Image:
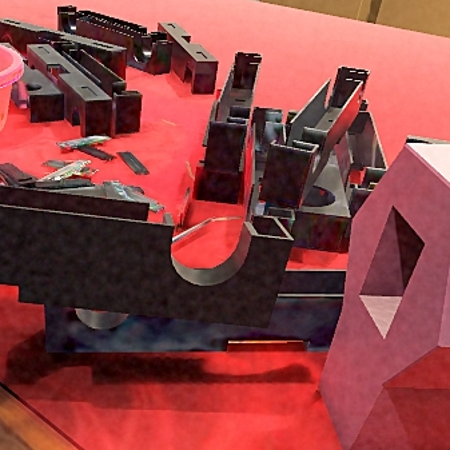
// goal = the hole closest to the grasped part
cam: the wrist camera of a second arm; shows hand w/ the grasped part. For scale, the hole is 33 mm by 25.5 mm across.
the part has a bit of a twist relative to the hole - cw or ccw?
ccw
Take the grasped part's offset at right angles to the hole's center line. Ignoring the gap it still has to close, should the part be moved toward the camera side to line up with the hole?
Yes
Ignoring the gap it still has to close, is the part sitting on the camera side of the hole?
No
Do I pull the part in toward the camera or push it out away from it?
Pull it in toward the camera, 2 mm.
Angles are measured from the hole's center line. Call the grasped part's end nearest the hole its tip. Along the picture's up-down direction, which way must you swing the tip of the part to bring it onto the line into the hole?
Upward
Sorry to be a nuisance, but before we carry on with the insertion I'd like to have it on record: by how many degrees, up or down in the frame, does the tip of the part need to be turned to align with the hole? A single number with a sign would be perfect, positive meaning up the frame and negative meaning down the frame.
+4°
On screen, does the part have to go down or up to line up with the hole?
Up
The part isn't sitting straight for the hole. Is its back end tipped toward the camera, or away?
Toward
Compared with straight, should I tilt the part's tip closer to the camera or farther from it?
Closer to the camera.
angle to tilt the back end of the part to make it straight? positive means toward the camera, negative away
-3°
